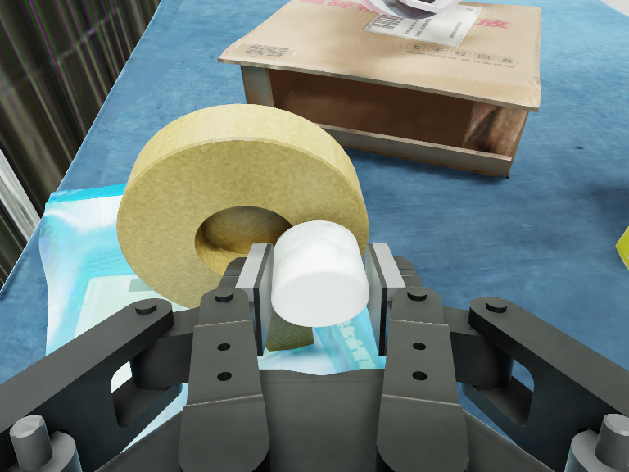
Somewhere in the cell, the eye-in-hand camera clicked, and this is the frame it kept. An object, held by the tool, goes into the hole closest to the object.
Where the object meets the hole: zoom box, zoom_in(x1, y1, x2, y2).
zoom_in(120, 40, 510, 430)
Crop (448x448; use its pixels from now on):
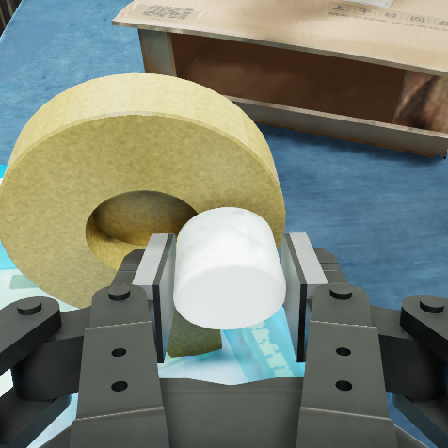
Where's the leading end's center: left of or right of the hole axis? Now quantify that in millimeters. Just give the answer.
Right, 25.4 mm
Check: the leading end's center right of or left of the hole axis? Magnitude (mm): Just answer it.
Right, 25.4 mm
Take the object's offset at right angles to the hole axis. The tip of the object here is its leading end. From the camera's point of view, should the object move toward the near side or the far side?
Toward the near side.
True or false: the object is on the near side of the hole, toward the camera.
False
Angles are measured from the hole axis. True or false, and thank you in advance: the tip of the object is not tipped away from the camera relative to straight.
True
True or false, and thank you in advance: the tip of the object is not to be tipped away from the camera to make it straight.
False
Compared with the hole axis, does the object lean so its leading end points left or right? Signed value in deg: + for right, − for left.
0.7
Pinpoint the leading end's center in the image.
(224, 240)
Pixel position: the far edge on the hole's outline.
(150, 274)
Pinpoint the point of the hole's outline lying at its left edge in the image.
(85, 238)
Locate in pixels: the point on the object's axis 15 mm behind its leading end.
(228, 277)
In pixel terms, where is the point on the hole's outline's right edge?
(204, 233)
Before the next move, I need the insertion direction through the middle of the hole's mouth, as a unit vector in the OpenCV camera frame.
[-0.09, -0.69, 0.72]
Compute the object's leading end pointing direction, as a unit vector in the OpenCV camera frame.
[-0.07, -0.72, 0.69]
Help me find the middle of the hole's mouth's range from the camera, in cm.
17.0 cm
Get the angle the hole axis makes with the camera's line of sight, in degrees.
44.6°
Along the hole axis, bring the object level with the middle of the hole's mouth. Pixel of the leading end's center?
(223, 233)
